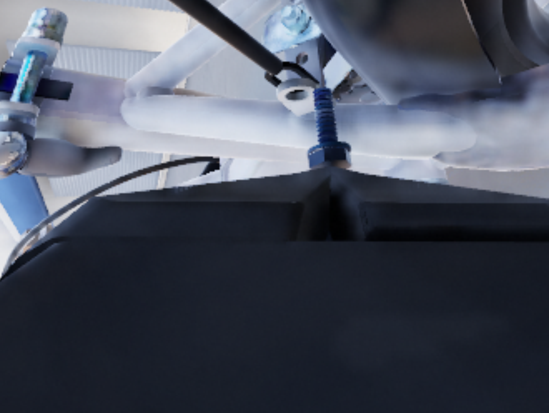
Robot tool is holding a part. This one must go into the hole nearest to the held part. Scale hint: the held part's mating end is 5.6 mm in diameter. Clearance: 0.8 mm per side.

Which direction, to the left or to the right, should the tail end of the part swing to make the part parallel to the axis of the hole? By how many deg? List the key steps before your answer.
Leading end at [322, 91]
20 mm back along its center line: [330, 160]
If it were straight, that would be at [329, 161]
The difference has a component of 0.2 px to the right
At about 3.84 px/mm, that's 0.2 / 3.84 = 0.1 mm
Its tail end leans asin(0.1 / 20) = 0° that way
=> 0°
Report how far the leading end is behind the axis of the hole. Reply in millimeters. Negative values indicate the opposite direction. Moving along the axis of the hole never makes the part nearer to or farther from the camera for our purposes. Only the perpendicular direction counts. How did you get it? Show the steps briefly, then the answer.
Leading end at [322, 91], hole at [297, 95]
Gap along the axis ≈ 2.3 mm
Pushed straight in, it lands at [321, 84]
Its miss has a component of 7.9 px toward the viewer
Scale that way ≈ 1.55 px/mm
Offset = 7.9 / 1.55 = 5.1 mm
=> -5.1
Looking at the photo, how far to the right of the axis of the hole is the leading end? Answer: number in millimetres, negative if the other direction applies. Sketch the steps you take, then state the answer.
Leading end at [322, 91], hole at [297, 95]
Gap along the axis ≈ 2.3 mm
Pushed straight in, it lands at [321, 84]
Its miss has a component of 25.0 px to the right
Scale that way ≈ 3.36 px/mm
Offset = 25.0 / 3.36 = 7.4 mm
=> 7.4
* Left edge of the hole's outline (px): [285, 96]
